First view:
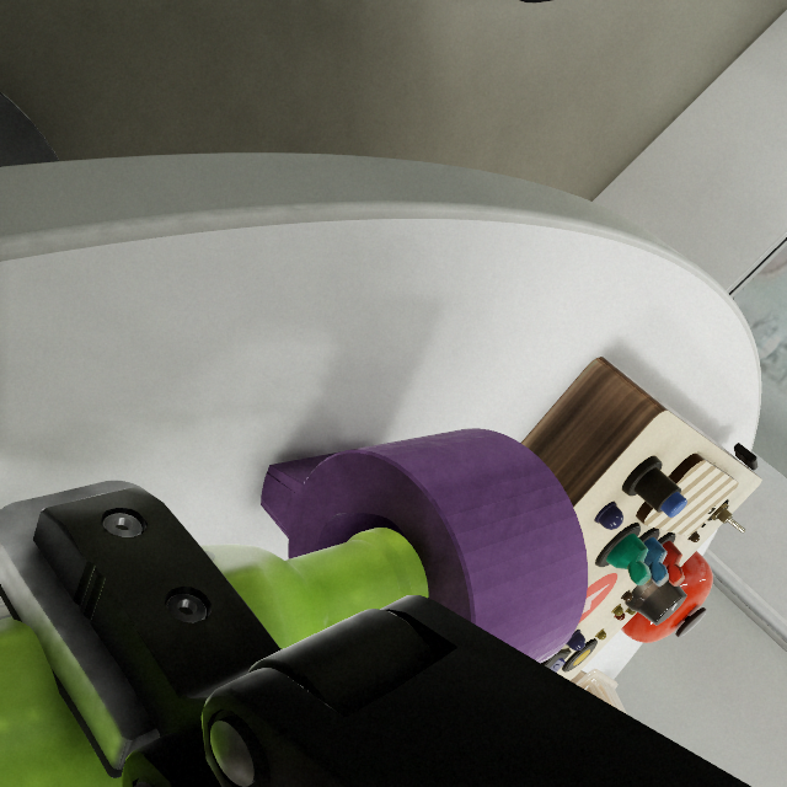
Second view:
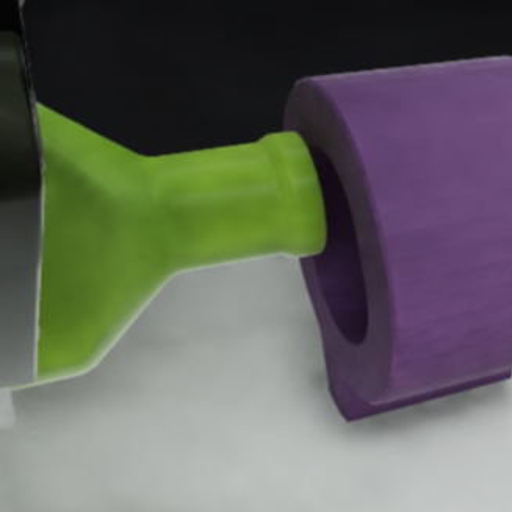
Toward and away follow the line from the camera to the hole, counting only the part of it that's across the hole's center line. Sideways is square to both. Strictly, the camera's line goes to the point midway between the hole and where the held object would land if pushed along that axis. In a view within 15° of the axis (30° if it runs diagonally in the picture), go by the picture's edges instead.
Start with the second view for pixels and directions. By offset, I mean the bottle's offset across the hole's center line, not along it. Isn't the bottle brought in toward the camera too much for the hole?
No

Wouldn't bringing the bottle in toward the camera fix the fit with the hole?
Yes

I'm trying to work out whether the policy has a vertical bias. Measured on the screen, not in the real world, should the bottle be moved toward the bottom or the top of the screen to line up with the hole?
Bottom
